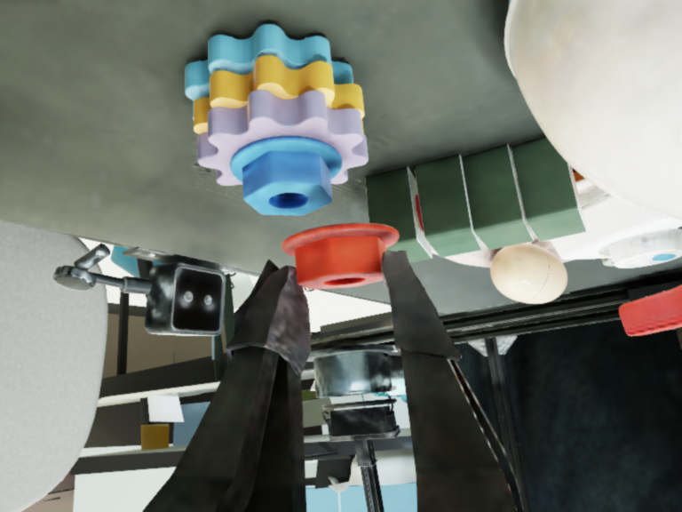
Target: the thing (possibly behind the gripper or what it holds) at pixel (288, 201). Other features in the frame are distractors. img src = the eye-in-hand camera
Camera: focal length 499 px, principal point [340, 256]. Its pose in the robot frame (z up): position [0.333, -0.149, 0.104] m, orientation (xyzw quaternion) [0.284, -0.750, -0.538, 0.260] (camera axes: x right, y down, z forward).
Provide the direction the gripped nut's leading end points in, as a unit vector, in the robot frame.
[0.07, -0.05, -1.00]

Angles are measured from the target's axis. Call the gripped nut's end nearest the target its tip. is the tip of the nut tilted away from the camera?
no

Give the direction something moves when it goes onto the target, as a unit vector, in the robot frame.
[0.00, 0.00, -1.00]

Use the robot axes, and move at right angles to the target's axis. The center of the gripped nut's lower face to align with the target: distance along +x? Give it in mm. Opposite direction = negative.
9.2

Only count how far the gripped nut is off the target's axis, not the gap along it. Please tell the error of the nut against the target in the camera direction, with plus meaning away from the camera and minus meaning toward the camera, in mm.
-1.9 mm

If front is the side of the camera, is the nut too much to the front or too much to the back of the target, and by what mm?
Too much to the front, 1.9 mm.

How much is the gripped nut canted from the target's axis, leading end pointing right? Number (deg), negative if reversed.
-1

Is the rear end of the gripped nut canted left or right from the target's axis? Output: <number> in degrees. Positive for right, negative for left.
1
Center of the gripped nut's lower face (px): [340, 238]
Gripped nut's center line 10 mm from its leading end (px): [343, 271]
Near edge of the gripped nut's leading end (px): [342, 222]
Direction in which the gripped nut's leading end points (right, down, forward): [-0.10, -0.97, 0.20]
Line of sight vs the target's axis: 67°
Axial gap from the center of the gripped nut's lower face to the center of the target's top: 13.5 mm
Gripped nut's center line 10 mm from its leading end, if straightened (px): [342, 270]
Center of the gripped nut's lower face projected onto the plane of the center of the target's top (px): [336, 196]
